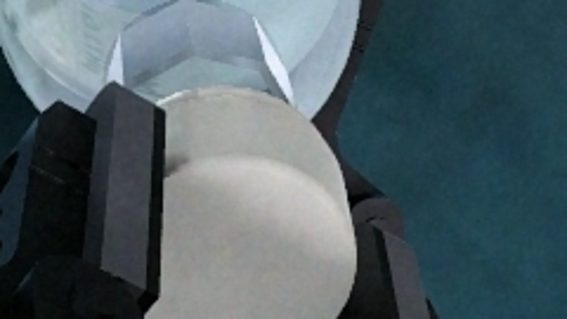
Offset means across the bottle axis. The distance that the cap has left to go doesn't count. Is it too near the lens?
No
